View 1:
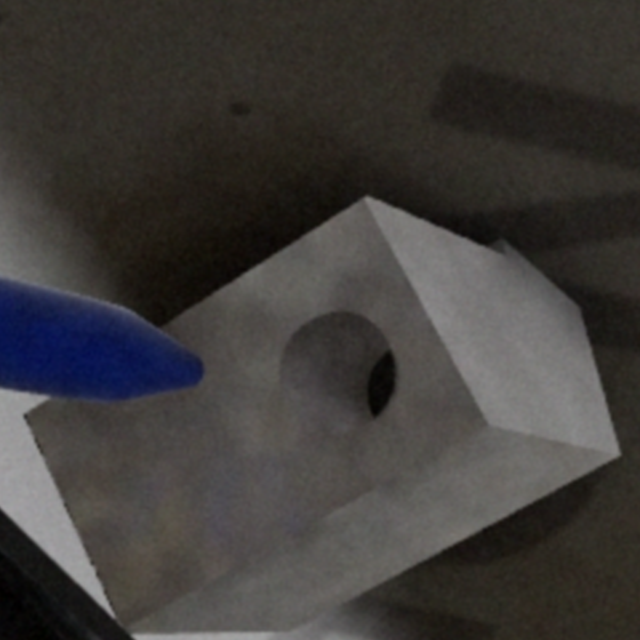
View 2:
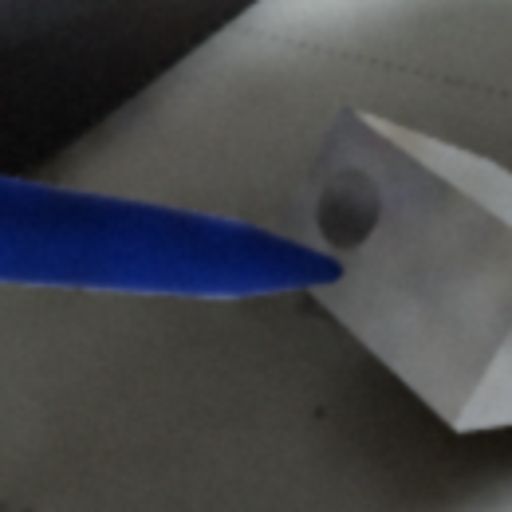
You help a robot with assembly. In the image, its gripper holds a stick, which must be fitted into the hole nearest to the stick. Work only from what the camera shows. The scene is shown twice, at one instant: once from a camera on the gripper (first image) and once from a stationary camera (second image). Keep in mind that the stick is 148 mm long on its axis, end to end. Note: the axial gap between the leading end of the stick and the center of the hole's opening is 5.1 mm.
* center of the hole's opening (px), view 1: [336, 372]
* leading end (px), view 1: [196, 371]
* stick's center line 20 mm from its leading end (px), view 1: [46, 342]
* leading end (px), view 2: [339, 271]
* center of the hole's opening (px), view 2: [348, 208]
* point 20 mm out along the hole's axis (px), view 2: [182, 171]
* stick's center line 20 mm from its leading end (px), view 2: [152, 247]
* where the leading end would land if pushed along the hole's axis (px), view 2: [374, 276]
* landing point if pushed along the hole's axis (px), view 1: [228, 378]

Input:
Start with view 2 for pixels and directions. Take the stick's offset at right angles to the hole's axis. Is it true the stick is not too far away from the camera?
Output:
Yes

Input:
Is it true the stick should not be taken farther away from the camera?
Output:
No

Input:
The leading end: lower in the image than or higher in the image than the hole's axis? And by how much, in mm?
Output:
lower, 6.0 mm

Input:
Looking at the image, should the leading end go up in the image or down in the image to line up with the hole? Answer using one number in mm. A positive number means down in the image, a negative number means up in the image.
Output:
-6.0

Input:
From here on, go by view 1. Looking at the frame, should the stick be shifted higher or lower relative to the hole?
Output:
Higher

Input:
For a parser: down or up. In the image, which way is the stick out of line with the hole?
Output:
down
